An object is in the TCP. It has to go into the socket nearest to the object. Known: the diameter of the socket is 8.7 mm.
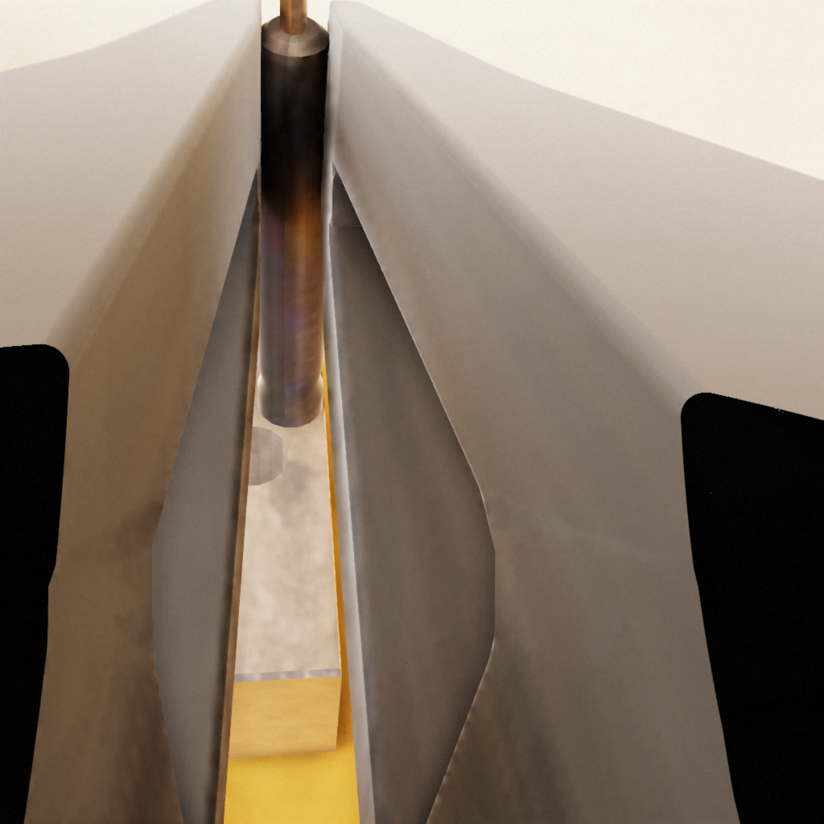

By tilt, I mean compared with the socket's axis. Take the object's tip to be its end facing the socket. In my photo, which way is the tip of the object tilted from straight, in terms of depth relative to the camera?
Away from the camera

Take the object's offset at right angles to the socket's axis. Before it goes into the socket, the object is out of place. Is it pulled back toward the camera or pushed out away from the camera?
Pushed out

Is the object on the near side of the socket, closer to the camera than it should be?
No

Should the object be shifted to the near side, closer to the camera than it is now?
Yes

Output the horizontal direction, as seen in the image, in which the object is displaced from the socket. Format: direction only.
right

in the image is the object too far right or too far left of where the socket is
too far right

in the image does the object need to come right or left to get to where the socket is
left
